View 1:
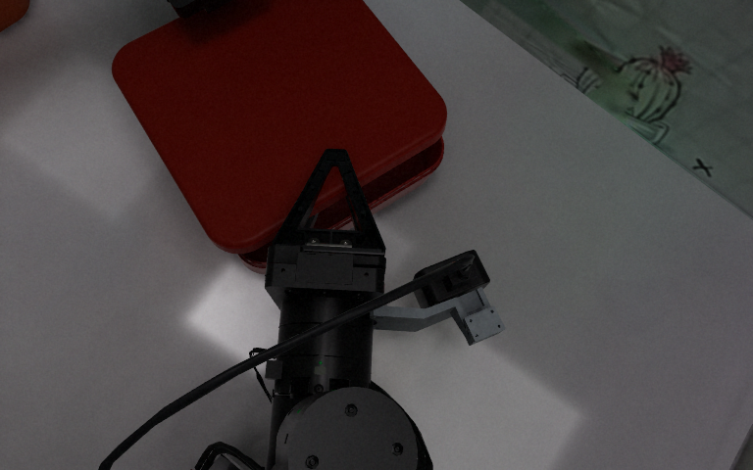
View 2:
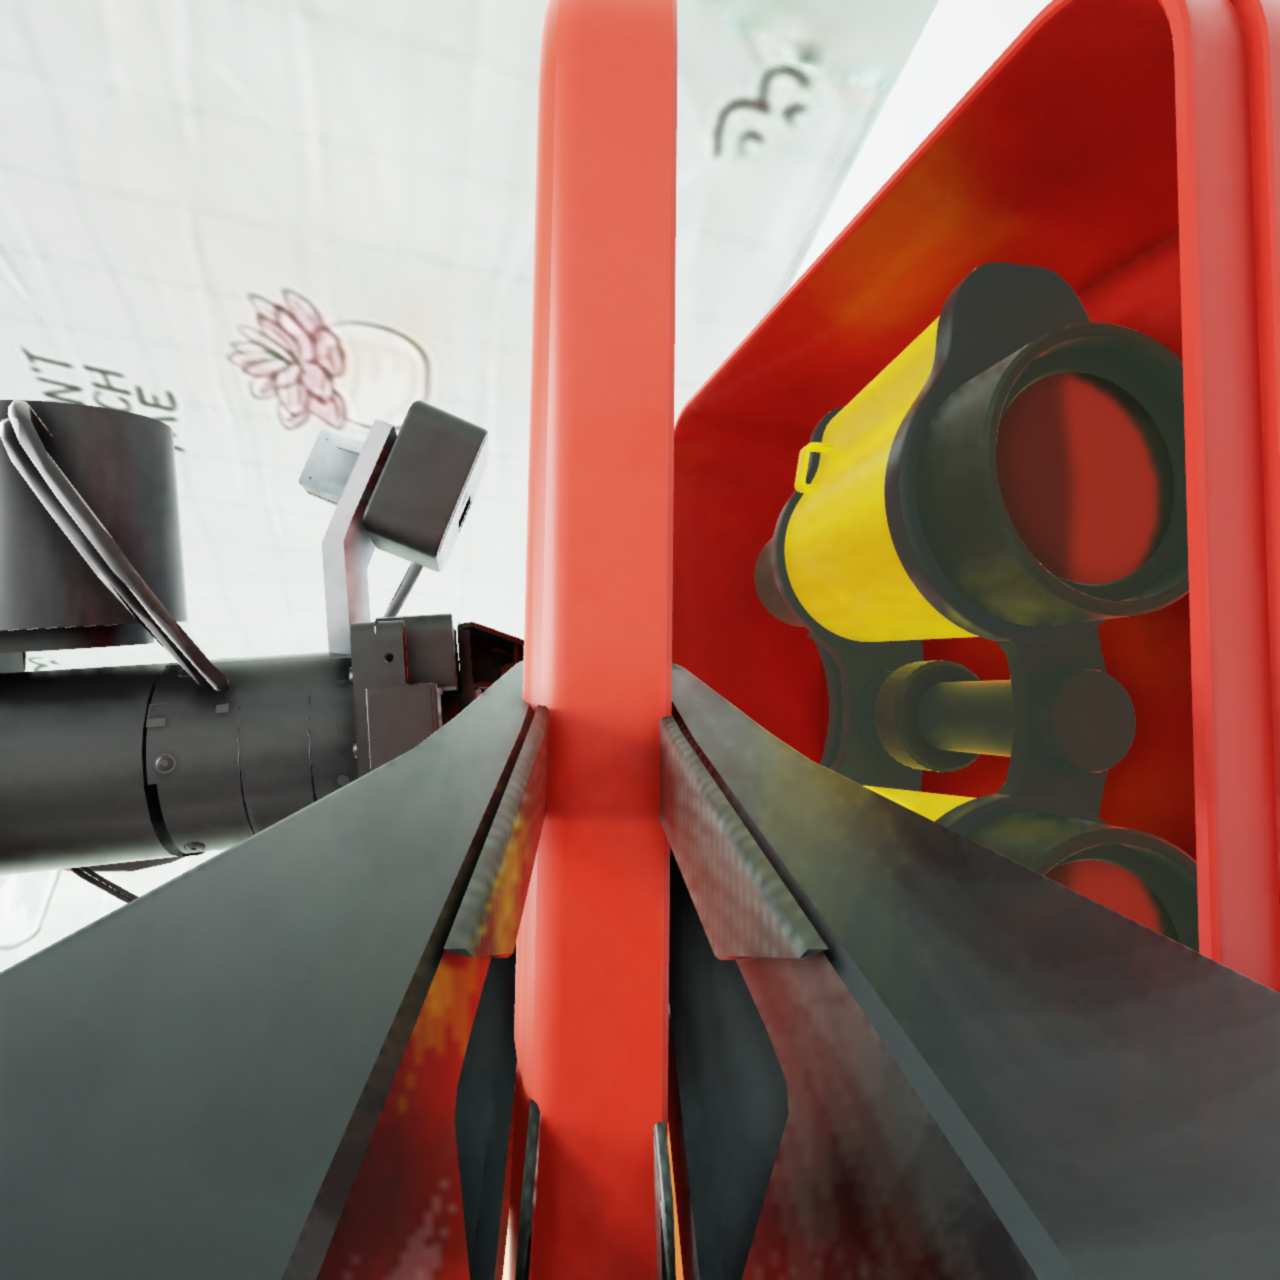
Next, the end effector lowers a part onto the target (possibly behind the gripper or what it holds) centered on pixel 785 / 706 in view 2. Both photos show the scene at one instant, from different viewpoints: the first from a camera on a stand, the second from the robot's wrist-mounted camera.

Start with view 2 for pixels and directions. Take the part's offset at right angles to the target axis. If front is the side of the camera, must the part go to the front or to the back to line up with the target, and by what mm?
To the front, 8 mm.
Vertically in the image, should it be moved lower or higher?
Higher
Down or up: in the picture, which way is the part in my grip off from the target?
down
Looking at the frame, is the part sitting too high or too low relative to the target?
Too low
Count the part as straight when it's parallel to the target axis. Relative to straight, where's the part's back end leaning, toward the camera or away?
It's leaning away from the camera.
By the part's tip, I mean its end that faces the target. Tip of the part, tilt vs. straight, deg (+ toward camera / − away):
14°
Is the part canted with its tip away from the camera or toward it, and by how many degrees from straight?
Tip toward the camera, 14°
